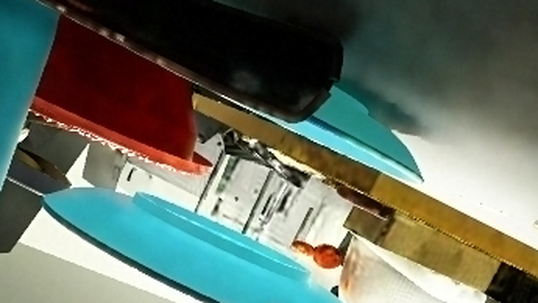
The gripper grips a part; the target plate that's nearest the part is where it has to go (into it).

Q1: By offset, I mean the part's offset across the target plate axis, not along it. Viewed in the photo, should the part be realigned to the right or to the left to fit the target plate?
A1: Left
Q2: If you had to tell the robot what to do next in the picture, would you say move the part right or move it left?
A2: I'd say move it left.
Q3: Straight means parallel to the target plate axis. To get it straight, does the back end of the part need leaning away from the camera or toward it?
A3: Away from the camera
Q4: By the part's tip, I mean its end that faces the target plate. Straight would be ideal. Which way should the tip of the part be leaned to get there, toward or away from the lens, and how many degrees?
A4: Toward the lens, 5°
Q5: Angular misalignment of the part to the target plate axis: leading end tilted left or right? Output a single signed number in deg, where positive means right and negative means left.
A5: -1
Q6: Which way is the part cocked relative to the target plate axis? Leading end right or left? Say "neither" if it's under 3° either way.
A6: neither
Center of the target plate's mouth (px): [266, 110]
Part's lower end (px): [224, 230]
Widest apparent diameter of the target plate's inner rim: 323 px
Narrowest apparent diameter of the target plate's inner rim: 15 px
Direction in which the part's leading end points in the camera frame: [0.42, -0.91, 0.03]
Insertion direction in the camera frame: [0.44, -0.90, -0.06]
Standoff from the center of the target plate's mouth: 36 mm
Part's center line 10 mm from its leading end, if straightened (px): [209, 262]
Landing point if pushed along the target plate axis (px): [280, 115]
